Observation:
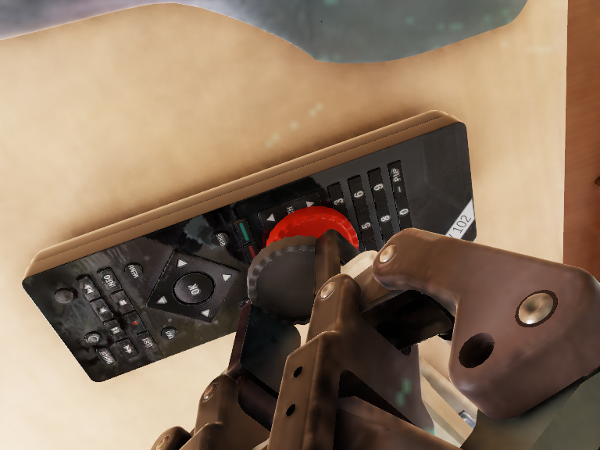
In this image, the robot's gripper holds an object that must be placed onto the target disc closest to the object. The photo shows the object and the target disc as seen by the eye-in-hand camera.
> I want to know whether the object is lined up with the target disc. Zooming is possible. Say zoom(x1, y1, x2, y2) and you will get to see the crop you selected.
zoom(160, 130, 380, 350)
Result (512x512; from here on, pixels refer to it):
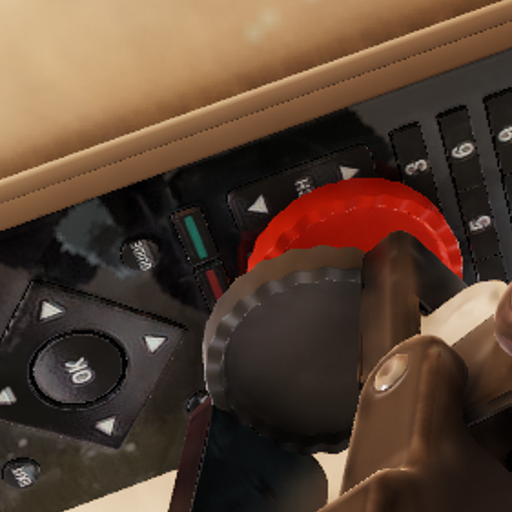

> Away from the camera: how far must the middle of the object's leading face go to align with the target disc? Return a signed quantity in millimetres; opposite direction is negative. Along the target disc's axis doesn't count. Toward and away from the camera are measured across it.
3.4

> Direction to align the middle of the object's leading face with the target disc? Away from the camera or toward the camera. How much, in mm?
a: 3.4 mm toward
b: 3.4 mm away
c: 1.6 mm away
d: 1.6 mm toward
b

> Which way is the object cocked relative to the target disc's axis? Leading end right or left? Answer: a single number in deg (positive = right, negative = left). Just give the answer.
7
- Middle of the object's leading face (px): [319, 340]
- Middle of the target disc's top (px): [360, 290]
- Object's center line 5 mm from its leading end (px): [323, 361]
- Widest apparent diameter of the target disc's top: 218 px
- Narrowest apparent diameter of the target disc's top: 173 px
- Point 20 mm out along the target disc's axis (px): [397, 369]
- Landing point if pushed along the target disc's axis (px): [301, 296]
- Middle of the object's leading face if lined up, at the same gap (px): [380, 333]
